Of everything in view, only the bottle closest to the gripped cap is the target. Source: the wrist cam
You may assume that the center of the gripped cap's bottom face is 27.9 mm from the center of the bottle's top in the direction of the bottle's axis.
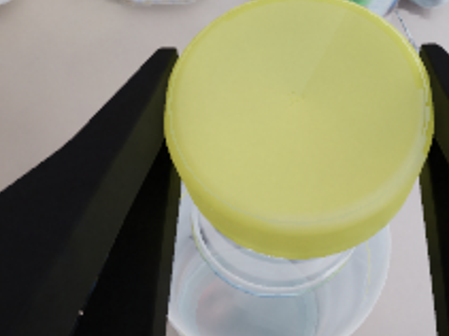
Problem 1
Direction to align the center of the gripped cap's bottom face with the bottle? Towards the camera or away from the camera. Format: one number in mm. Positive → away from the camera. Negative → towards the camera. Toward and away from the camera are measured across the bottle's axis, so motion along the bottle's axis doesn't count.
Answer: 3
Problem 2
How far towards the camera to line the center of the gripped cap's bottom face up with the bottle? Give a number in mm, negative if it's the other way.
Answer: -3
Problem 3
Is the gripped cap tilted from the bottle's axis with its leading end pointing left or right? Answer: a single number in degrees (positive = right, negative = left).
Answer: 5.8
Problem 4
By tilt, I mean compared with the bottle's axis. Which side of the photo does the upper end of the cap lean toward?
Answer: The left.
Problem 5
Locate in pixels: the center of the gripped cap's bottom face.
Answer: (299, 144)
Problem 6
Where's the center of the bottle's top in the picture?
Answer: (285, 181)
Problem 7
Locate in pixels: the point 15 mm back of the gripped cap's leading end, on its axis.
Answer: (298, 107)
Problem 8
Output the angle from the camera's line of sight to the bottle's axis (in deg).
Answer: 19.3 deg
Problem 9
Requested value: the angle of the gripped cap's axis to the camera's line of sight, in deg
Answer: 22.4 deg
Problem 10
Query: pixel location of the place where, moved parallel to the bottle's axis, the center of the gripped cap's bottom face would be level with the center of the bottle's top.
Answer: (286, 192)
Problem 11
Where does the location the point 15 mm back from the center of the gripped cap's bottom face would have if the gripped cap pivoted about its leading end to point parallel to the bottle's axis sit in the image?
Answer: (308, 107)
